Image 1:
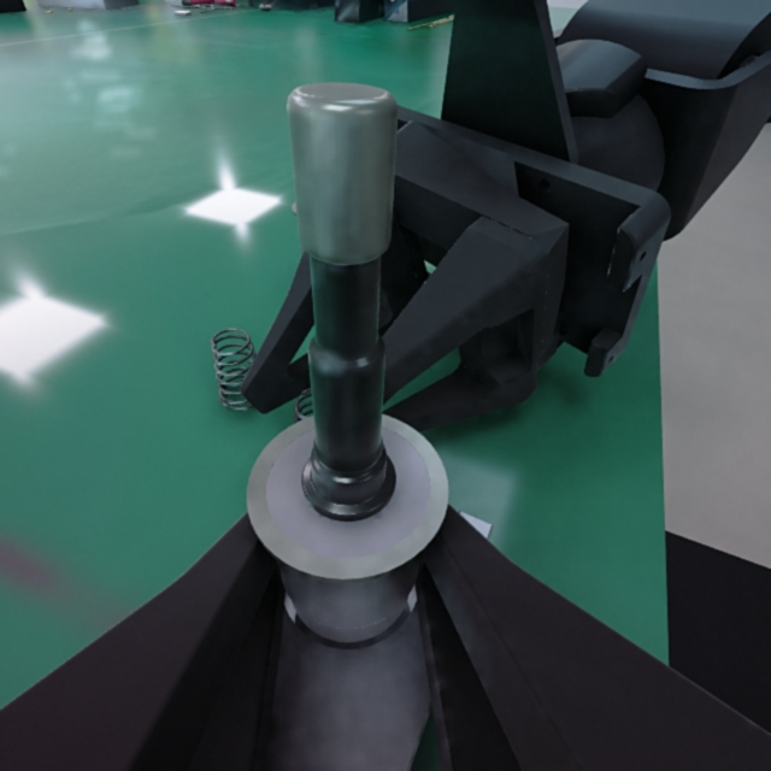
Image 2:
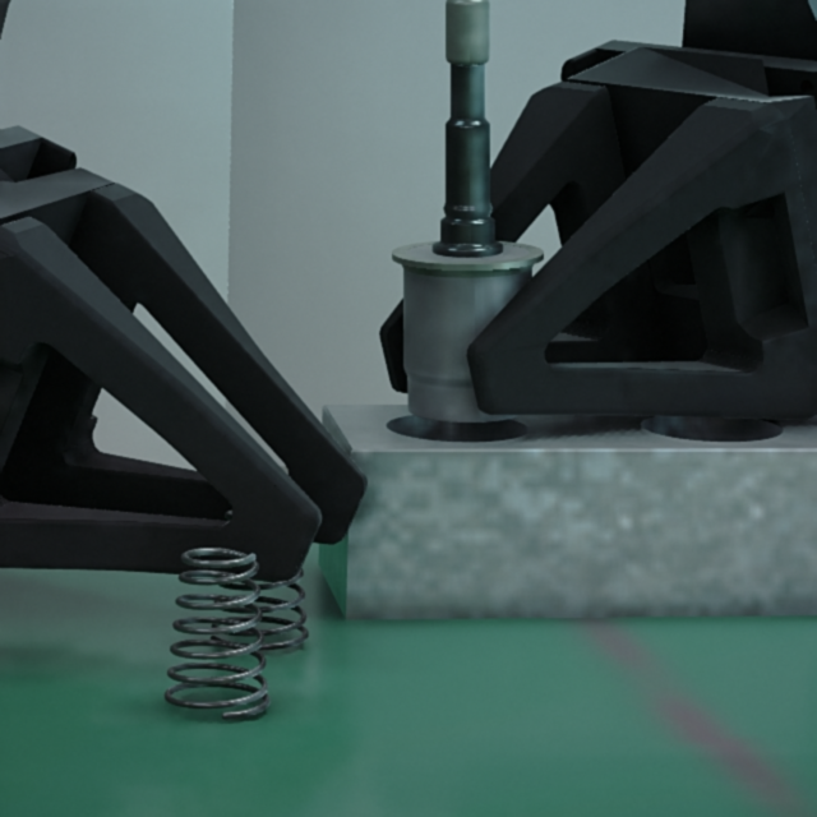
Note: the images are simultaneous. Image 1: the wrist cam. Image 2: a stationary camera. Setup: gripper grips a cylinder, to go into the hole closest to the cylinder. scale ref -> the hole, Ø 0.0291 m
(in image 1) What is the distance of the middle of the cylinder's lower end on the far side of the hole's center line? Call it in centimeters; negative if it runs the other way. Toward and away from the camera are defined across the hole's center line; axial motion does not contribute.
-0.24

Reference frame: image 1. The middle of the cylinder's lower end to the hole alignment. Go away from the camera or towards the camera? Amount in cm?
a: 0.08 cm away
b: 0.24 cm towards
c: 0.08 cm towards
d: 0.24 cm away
d

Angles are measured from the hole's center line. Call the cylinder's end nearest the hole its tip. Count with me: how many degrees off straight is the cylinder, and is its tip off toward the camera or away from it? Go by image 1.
2 degrees, toward the camera.

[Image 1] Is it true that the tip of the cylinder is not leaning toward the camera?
No

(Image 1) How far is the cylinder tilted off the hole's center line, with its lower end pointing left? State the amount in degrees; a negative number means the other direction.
1
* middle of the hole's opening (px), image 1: (351, 572)
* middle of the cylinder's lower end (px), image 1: (350, 577)
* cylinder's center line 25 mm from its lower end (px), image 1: (349, 508)
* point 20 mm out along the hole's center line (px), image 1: (349, 524)
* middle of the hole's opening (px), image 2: (457, 427)
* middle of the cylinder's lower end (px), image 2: (467, 410)
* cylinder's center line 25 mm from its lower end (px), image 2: (467, 289)
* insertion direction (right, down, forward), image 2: [-0.03, 0.98, 0.19]
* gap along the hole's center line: 0.33 cm
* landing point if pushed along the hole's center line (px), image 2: (467, 426)
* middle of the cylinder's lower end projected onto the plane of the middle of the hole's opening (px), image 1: (351, 583)
